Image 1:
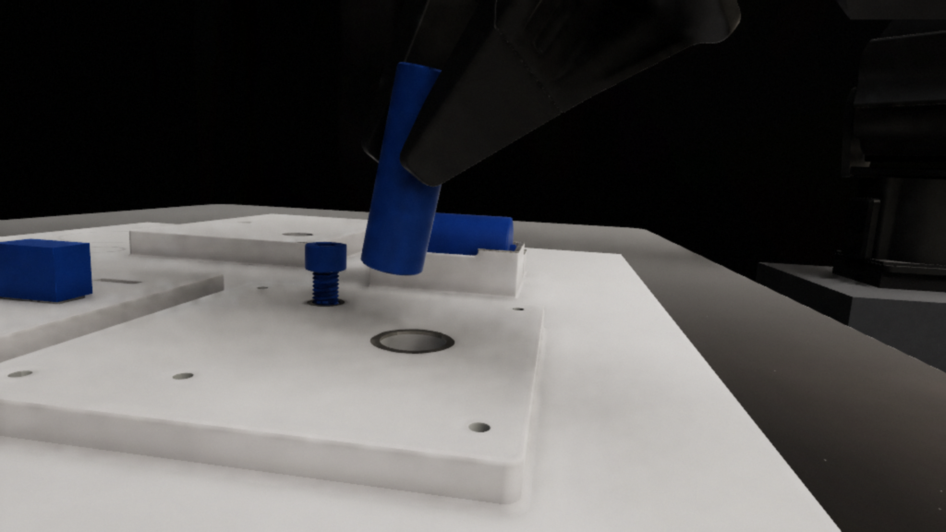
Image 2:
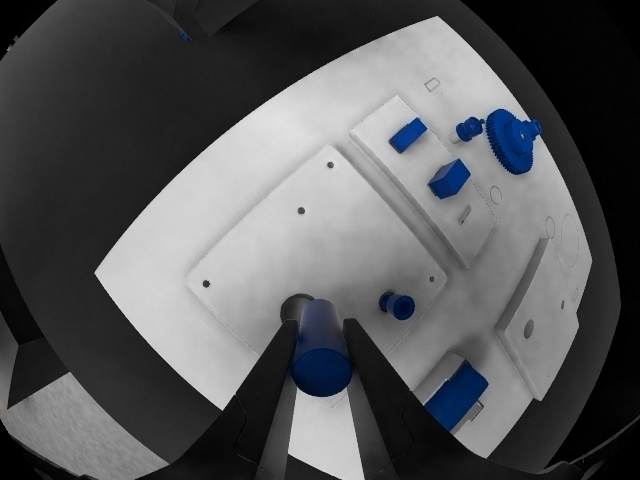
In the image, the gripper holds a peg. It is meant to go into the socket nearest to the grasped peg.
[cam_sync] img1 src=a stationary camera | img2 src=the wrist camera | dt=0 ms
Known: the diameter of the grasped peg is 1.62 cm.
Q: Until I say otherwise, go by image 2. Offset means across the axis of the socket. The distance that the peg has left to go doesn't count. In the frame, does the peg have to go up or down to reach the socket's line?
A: It has to go down in the frame.
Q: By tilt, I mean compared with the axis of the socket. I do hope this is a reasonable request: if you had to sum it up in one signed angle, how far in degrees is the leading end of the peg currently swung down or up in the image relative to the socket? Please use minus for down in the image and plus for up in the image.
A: +6°
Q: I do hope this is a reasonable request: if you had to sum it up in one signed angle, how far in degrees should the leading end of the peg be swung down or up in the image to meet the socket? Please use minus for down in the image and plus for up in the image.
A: -6°
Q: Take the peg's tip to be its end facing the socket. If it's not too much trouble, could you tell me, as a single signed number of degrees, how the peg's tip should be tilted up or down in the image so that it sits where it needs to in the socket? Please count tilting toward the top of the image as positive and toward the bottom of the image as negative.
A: -6°
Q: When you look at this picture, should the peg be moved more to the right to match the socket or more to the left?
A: left
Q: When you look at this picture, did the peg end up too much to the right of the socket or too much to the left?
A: right
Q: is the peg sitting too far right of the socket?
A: yes
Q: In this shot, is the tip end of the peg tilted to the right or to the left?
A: It's tilted to the right.
